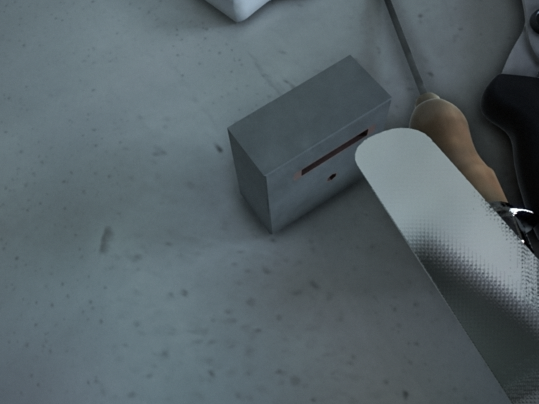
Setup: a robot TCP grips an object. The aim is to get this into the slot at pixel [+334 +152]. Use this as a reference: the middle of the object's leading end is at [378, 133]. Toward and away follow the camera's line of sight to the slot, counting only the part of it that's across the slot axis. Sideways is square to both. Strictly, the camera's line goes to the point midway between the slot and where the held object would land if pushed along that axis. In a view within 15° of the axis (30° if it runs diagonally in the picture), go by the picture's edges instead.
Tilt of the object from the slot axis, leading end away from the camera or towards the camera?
Away
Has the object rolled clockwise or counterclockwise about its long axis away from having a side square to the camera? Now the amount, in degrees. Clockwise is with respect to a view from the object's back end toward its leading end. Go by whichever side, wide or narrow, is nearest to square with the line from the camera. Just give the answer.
23.0 deg clockwise
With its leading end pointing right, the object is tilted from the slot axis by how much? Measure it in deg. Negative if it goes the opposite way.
+4.3
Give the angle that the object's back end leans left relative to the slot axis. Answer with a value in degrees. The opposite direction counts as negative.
+4.3
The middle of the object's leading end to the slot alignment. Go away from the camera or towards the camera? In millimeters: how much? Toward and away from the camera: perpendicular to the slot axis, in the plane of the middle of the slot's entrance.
4.6 mm away
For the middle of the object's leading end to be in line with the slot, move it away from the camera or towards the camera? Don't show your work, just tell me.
Away
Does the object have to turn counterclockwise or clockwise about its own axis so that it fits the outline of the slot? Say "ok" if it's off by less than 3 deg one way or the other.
ok
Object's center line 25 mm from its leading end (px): [410, 174]
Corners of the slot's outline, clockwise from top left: [301, 170], [368, 128], [367, 135], [301, 176]
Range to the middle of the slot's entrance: 23.0 cm
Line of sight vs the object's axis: 46.0 deg
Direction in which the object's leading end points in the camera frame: [-0.24, -0.65, 0.72]
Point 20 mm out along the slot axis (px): [366, 188]
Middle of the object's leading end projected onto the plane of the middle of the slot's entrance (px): [365, 119]
